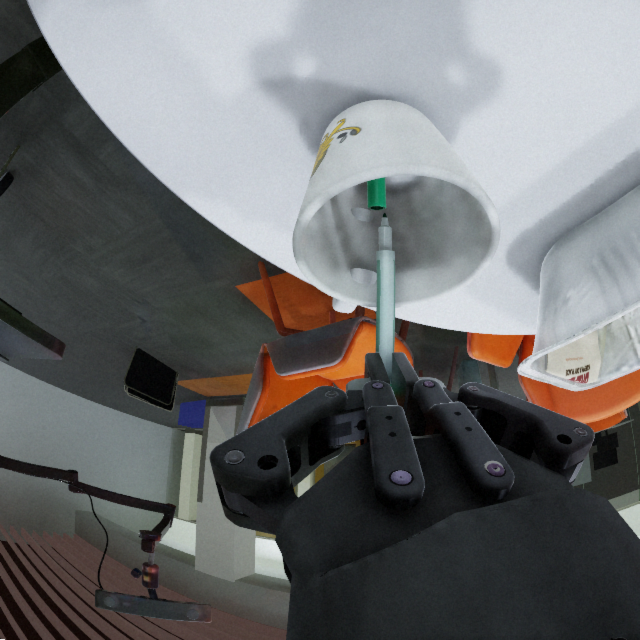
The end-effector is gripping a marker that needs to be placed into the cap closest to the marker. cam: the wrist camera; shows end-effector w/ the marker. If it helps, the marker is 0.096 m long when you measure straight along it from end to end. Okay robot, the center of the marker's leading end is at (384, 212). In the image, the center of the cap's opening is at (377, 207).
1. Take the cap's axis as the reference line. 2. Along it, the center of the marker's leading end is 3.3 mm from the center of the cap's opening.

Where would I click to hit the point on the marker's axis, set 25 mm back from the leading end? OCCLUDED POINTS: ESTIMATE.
(385, 258)
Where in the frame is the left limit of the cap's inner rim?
(370, 208)
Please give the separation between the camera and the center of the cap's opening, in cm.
17.9 cm
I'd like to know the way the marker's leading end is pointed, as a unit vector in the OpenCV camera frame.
[0.00, -1.00, -0.06]
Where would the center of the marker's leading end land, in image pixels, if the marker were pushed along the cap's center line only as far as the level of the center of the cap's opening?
(384, 207)
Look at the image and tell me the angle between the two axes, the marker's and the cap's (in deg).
0.4
